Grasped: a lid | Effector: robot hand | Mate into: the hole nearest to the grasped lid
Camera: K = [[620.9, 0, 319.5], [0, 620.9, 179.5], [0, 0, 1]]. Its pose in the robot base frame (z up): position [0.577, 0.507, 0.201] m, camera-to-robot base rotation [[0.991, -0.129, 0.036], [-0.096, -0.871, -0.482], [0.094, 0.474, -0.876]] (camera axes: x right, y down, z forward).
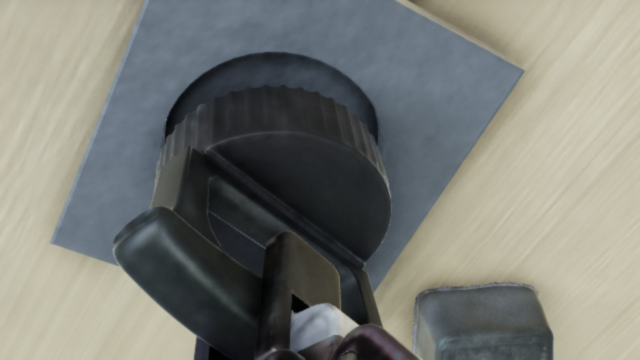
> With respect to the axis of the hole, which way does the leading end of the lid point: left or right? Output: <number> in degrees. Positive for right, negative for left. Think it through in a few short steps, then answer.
Leading end at [270, 177]
20 mm back along its center line: [274, 223]
If it were straight, that would be at [272, 210]
The difference has a component of 0.7 px right
At about 3.52 px/mm, that's 0.7 / 3.52 = 0.2 mm
Its back end leans asin(0.2 / 20) = 1° that way, so its leading end points left
So: -1
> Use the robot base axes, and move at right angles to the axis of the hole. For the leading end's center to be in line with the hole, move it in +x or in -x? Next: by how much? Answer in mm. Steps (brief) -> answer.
Move right ≈ 1.5 mm, along [1.00, -0.08, 0.00]
Move away from the camera ≈ -0.9 mm, along [-0.08, -1.00, 0.00]
x: 1.5 × 1.0 + -0.9 × -0.08 = 1.6 mm
So: 1.6 mm +x
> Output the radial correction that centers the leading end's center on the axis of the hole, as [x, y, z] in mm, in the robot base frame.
[1.6, 0.7, 0.0]
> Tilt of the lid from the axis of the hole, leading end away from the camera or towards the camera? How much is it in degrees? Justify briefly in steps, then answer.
Leading end at [270, 177]
20 mm back along its center line: [274, 223]
If it were straight, that would be at [272, 210]
The difference has a component of 13.9 px away from the camera
At about 2.98 px/mm, that's 13.9 / 2.98 = 4.7 mm
Its back end leans asin(4.7 / 20) = 14° that way, so its leading end points towards the camera
So: 14° towards
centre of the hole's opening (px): [274, 161]
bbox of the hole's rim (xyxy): [159, 52, 385, 253]
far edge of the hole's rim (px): [279, 254]
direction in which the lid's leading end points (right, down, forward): [-0.10, -0.66, 0.74]
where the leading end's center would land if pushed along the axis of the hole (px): [270, 164]
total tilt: 13°
